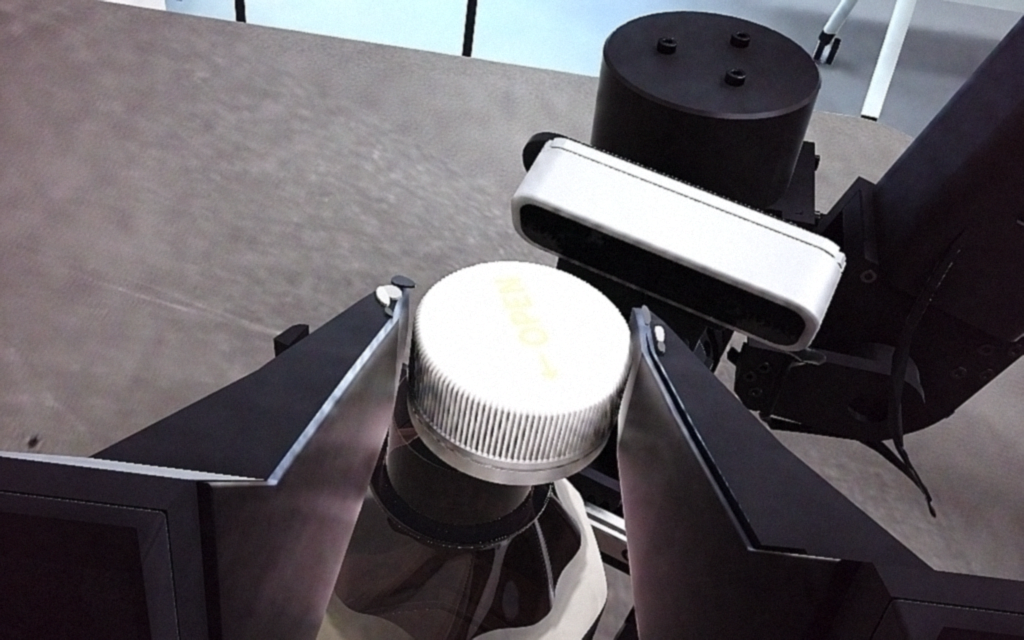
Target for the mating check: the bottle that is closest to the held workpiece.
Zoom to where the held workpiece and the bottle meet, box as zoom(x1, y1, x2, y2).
zoom(340, 260, 680, 600)
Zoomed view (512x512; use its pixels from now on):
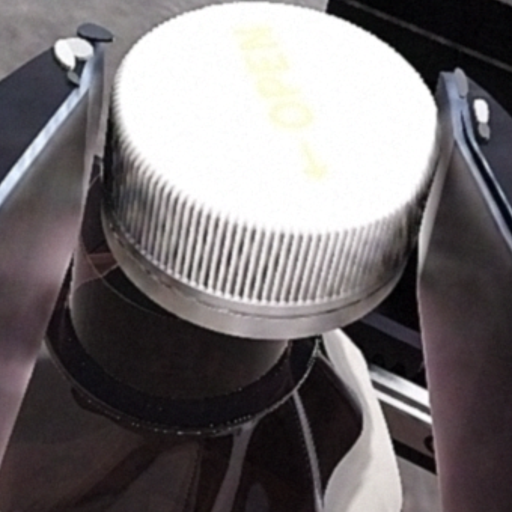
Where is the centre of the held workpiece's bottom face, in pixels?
(256, 216)
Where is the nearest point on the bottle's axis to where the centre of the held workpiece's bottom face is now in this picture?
(208, 164)
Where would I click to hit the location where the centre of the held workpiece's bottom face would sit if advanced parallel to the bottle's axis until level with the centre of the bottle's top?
(242, 276)
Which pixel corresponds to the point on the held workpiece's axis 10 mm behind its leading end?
(271, 141)
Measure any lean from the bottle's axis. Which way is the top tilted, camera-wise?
Away from the camera.
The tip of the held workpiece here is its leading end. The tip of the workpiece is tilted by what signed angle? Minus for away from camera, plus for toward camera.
+2°
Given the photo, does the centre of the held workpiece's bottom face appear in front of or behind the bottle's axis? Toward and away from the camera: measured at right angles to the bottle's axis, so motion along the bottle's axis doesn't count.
in front
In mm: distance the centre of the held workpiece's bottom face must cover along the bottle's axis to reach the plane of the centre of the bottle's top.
9.3 mm
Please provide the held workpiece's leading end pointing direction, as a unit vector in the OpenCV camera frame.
[-0.14, 0.74, 0.66]
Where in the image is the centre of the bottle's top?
(196, 225)
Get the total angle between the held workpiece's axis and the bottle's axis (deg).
2
